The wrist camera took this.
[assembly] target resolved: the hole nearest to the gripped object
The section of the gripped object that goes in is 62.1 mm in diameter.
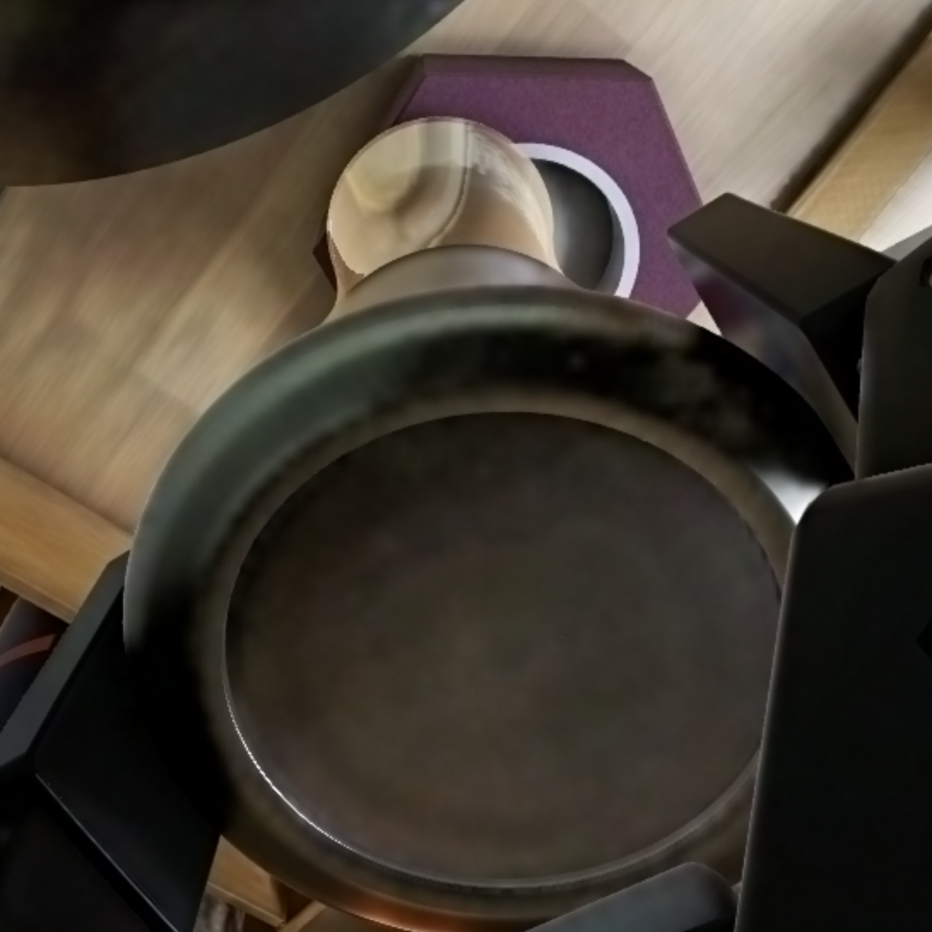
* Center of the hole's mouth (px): x=519, y=261
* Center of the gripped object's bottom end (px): x=439, y=231
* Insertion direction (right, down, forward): [0.05, -0.43, 0.90]
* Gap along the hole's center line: 20.1 mm
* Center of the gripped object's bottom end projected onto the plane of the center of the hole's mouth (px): x=437, y=210
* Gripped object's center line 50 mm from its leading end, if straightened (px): x=445, y=298
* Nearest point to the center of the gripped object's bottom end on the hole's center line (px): x=527, y=284
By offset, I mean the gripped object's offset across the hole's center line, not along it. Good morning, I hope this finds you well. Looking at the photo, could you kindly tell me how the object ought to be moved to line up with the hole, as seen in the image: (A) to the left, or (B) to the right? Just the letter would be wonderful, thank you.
B
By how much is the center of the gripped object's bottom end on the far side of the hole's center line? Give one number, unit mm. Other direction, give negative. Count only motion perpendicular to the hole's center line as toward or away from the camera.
-21.4
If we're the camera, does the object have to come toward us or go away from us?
away from us
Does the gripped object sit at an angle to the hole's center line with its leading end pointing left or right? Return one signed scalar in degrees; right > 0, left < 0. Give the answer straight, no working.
-1
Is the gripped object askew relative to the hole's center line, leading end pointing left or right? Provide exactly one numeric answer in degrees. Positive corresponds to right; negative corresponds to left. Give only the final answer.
-1
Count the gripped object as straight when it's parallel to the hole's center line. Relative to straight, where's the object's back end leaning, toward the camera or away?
It's leaning toward the camera.
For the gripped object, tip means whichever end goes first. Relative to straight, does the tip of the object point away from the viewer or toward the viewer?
away
